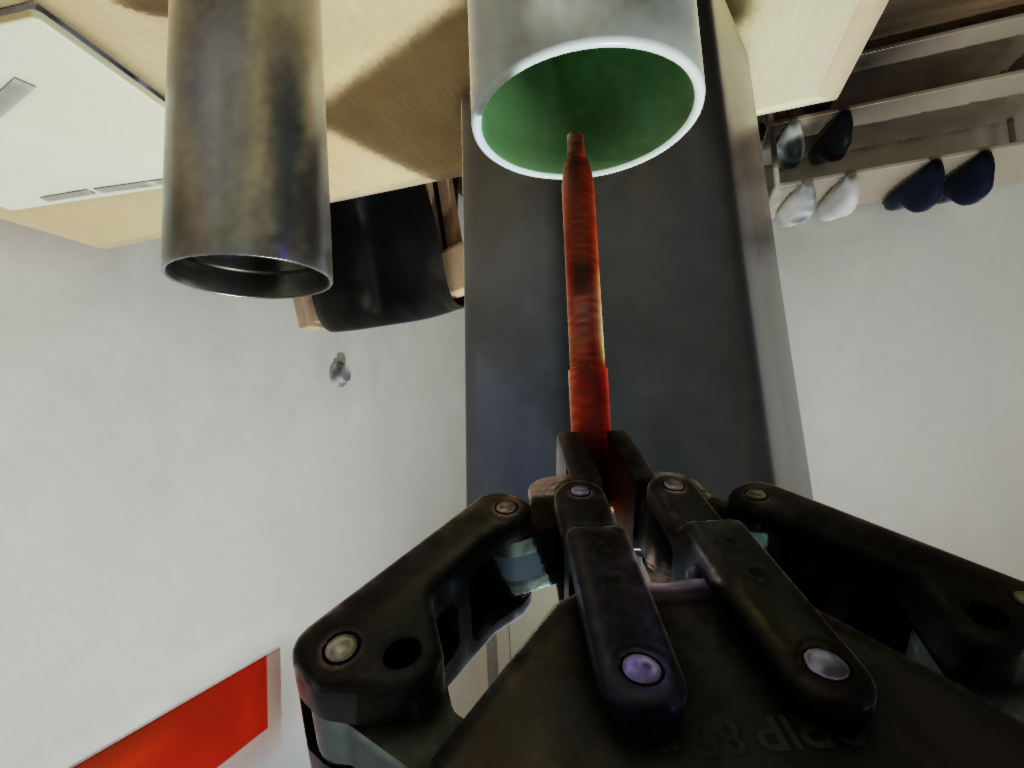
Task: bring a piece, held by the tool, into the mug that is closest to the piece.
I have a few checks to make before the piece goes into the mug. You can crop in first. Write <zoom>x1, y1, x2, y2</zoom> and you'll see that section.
<zoom>330, 0, 770, 440</zoom>
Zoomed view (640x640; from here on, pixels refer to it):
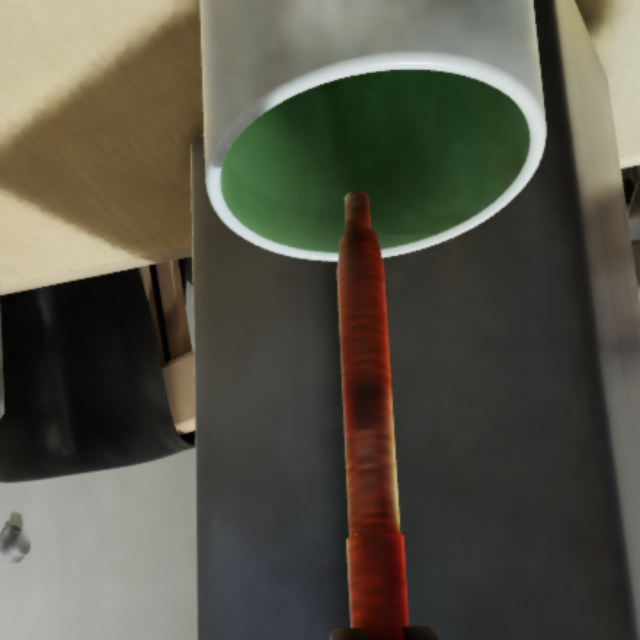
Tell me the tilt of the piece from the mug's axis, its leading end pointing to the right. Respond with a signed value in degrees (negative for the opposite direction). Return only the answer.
+1
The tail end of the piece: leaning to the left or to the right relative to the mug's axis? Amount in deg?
Left, 1 deg
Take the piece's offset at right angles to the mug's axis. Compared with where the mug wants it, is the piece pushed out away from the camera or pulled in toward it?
Pushed out
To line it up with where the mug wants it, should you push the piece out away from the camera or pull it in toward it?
Pull in
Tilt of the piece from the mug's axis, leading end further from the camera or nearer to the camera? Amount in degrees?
Further, 8 deg
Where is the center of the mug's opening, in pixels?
[371, 183]
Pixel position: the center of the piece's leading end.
[356, 197]
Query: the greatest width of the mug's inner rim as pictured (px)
315 px
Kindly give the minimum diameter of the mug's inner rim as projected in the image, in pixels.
178 px
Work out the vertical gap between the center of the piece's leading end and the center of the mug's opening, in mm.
1 mm
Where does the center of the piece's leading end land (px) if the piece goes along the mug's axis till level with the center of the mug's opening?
[356, 193]
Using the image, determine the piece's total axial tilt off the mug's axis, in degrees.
8 deg
